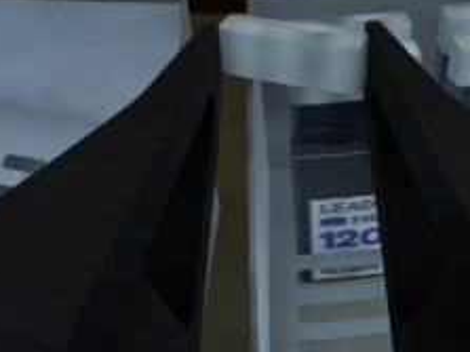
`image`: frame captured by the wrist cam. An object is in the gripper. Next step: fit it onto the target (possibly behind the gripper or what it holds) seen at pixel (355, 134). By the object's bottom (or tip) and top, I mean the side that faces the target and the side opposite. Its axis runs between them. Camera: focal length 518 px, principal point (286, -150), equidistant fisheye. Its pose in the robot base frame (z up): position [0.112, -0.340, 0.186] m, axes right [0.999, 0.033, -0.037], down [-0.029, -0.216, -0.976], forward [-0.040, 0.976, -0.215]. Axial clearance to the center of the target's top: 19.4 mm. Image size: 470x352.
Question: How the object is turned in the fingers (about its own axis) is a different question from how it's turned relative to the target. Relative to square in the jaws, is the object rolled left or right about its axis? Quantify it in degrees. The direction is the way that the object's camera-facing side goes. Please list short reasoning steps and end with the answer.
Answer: Across its bottom, its midline runs from (225, 64) to (364, 86)
Square in the fingers, that would run from (219, 76) to (364, 73)
So it's rolled about 19° left
Final answer: 19° left

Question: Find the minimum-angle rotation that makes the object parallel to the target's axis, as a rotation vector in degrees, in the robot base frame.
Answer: [4, -1, 0]

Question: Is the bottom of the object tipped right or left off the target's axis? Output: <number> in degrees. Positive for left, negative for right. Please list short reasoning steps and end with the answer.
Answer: Bottom at (292, 76)
10 mm back along its center line: (291, 37)
If it were straight, that would be at (290, 39)
The difference has a component of 0.4 px right
At about 4.74 px/mm, that's 0.4 / 4.74 = 0.1 mm
Its top leans asin(0.1 / 10) = 1° that way, so its bottom points left
Final answer: 1

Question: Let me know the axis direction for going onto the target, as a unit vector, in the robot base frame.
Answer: [0.00, 0.00, -1.00]

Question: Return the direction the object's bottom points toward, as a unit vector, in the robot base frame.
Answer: [-0.01, -0.08, -1.00]

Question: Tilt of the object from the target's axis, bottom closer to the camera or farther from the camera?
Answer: closer

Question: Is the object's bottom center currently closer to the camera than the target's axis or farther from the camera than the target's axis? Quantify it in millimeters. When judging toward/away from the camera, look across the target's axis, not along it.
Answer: 1.0 mm closer

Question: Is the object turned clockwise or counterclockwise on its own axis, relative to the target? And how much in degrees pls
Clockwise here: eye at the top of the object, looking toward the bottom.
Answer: 20° clockwise

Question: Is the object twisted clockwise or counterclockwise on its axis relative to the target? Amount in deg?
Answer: 20° clockwise

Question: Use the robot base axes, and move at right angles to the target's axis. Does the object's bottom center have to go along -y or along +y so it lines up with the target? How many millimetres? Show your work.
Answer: Move right ≈ 14.5 mm, along [1.00, -0.03, 0.00]
Move farther from the camera ≈ 1.0 mm, along [0.03, 1.00, 0.00]
y: 14.5 × -0.03 + 1.0 × 1.0 = 0.6 mm
Final answer: 0.6 mm +y

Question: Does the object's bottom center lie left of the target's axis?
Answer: yes

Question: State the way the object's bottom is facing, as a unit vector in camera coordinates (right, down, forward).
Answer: [0.02, 0.99, 0.14]

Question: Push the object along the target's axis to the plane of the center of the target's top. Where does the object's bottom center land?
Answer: (294, 137)
